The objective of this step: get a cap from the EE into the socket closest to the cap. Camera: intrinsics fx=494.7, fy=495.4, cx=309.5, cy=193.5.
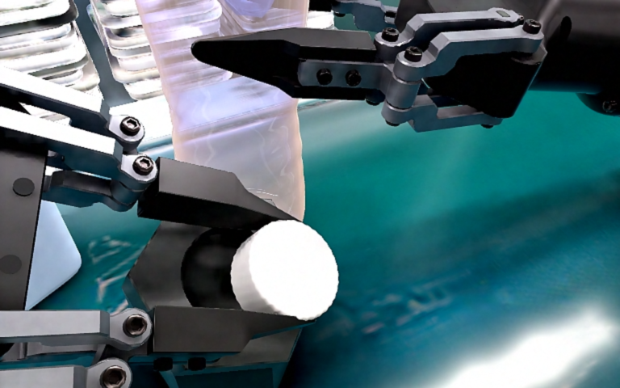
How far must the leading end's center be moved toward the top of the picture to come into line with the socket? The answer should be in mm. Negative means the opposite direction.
3
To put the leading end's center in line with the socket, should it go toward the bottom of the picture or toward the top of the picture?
up
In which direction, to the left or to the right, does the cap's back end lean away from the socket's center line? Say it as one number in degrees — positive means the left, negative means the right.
-7.6
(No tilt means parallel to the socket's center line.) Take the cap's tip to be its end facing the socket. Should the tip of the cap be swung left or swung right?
It should be swung right.
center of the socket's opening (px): (233, 274)
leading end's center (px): (275, 279)
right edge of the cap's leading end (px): (317, 287)
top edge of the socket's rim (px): (236, 226)
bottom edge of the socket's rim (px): (229, 327)
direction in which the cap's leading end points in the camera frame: [-0.54, 0.41, 0.73]
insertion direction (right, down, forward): [-0.43, 0.41, 0.80]
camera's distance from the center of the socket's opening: 19.0 cm
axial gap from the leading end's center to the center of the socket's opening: 8 mm
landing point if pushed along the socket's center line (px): (267, 285)
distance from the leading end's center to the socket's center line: 14 mm
